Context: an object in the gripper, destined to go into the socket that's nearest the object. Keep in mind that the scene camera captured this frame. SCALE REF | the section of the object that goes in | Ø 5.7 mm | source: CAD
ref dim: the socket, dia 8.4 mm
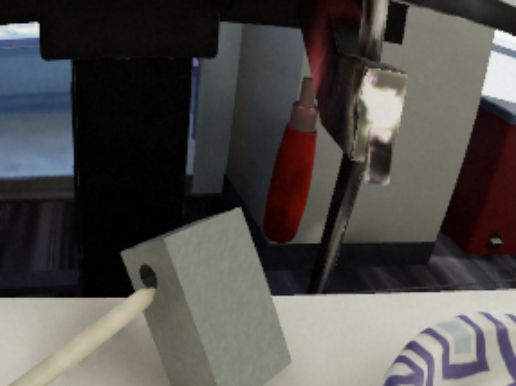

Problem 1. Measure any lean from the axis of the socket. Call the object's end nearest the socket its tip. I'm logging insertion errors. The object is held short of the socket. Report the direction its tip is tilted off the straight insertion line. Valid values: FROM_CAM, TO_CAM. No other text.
FROM_CAM
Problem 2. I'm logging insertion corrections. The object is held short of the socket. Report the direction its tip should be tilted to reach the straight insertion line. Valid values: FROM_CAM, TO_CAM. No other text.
TO_CAM
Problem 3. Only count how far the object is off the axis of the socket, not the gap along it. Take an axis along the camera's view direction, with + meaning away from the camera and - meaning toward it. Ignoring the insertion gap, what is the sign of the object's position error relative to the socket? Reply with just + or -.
-
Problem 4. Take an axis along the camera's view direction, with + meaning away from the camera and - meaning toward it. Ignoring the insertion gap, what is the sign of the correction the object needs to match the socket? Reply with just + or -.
+
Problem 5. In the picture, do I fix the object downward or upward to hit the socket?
Fix it upward in the picture.
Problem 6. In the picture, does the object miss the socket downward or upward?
It misses downward in the picture.
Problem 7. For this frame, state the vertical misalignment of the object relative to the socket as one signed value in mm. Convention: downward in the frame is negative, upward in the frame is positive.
-4.3 mm
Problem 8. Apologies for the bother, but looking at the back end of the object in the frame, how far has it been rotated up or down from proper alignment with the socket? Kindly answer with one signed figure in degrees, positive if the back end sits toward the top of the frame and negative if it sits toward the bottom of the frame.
-9°
